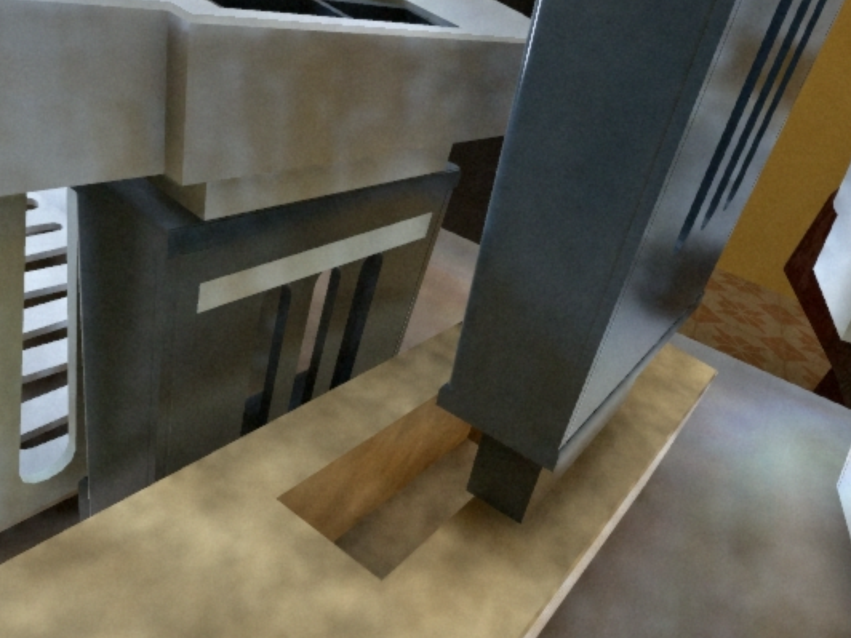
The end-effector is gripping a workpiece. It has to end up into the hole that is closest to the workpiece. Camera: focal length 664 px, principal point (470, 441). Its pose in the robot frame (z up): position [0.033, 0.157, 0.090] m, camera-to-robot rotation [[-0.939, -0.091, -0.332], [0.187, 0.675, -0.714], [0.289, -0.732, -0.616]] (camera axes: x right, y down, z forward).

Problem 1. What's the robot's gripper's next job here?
Swing the workpiece's back end 5° to the right and 3° further from the camera, pivoting on its lower end. Shift the workpiece 14.2 mm to the left and 7.8 mm nearer to the camera. Then guide it straight in.
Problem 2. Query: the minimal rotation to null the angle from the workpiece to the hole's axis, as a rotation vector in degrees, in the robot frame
[0, -5, 0]
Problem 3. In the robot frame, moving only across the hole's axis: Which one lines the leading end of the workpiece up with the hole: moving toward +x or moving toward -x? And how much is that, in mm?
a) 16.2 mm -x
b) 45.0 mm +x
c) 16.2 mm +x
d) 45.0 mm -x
c
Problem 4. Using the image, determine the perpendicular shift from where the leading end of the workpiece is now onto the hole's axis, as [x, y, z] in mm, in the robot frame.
[16.2, 0.1, 0.0]
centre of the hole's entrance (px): (454, 441)
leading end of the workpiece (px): (554, 440)
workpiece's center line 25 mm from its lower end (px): (608, 302)
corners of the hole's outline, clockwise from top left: (275, 498), (499, 353), (576, 402), (381, 580)
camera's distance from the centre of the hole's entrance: 10.0 cm
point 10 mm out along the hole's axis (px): (473, 389)
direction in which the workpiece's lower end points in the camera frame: [-0.20, 0.73, 0.65]
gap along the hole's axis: 2.0 mm
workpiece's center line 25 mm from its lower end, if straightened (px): (623, 304)
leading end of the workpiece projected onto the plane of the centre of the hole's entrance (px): (550, 450)
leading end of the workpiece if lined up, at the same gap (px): (457, 431)
